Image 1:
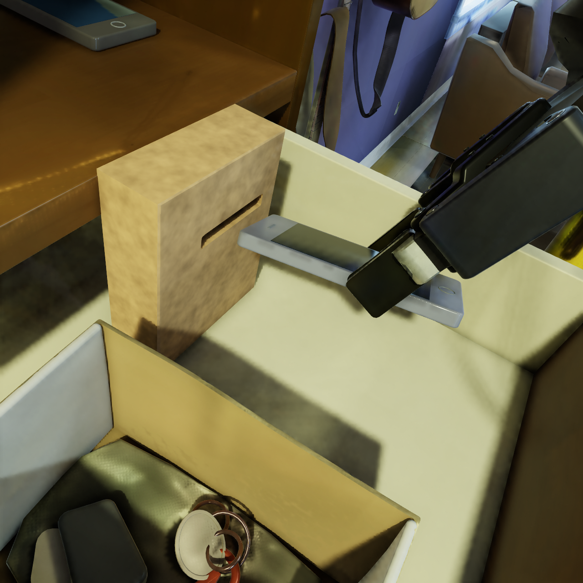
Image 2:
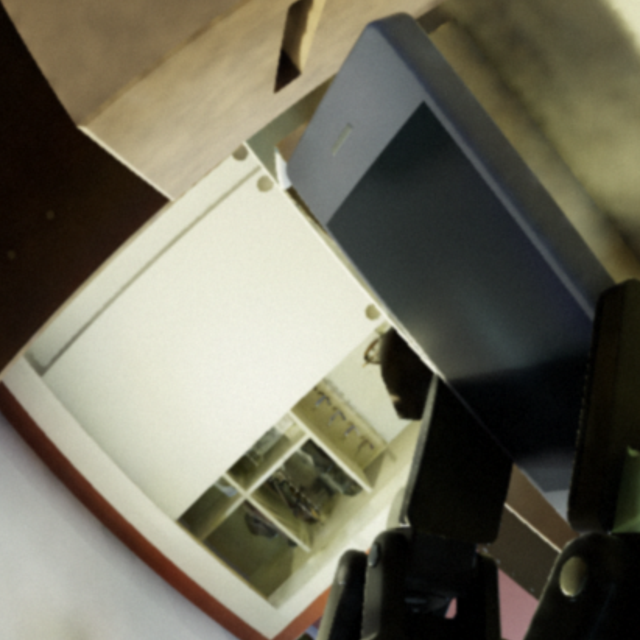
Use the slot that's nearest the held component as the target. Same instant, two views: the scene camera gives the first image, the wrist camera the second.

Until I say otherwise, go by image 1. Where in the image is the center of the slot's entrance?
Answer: [233, 219]

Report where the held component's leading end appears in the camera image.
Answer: [255, 227]

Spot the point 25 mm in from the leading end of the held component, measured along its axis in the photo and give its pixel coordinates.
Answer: [299, 243]

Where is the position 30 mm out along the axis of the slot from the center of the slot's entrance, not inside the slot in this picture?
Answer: [280, 246]

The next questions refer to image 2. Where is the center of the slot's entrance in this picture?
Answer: [296, 47]

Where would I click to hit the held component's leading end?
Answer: [330, 96]

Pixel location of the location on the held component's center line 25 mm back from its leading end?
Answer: [409, 200]

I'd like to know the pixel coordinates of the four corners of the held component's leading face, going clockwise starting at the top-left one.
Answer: [369, 15], [403, 4], [306, 153], [279, 167]

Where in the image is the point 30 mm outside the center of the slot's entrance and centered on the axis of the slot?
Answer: [388, 167]

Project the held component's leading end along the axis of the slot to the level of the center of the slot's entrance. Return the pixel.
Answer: [293, 46]

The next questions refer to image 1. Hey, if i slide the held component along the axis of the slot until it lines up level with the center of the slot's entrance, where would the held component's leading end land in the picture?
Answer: [236, 216]

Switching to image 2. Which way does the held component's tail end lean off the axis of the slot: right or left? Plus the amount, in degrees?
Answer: 1 degree left

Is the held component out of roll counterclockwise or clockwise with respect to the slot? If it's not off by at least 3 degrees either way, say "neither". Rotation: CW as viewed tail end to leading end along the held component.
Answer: clockwise

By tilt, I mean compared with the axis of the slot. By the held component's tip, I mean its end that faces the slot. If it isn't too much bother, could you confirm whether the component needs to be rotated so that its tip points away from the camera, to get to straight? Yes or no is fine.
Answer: No

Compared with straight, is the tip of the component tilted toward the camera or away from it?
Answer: The tip is tilted 10° away from the camera.

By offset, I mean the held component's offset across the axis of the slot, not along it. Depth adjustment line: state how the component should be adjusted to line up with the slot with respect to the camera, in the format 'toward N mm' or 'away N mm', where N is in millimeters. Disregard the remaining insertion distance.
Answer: away 2.3 mm
